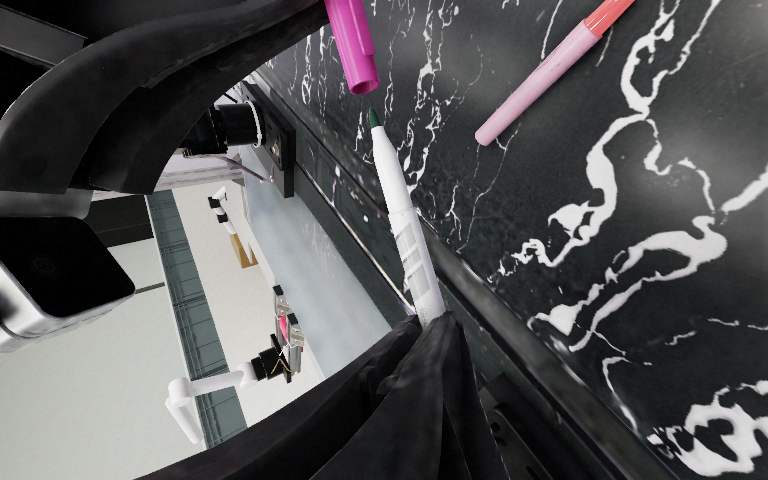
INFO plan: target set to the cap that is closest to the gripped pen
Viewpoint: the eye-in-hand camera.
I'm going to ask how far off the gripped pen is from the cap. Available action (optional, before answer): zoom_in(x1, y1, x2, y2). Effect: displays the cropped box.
zoom_in(280, 40, 450, 210)
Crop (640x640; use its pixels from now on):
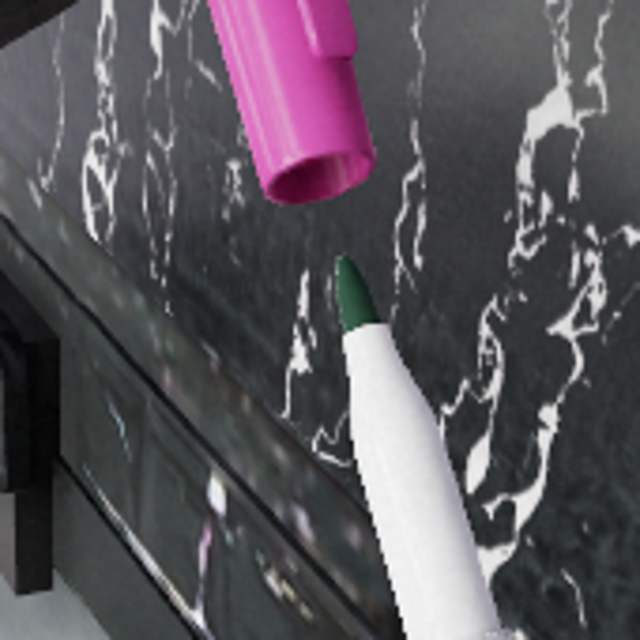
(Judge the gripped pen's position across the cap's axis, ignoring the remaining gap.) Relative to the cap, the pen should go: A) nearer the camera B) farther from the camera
B
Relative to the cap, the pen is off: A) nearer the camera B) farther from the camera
A
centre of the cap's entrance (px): [320, 178]
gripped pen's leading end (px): [342, 256]
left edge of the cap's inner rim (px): [272, 193]
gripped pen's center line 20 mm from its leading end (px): [406, 473]
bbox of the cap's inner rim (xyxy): [271, 153, 368, 201]
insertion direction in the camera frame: [-0.27, -0.96, -0.08]
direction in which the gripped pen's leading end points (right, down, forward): [-0.29, -0.95, -0.10]
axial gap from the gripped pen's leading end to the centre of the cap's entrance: 8 mm
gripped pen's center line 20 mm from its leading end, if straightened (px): [401, 474]
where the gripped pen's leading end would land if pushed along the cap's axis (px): [317, 164]
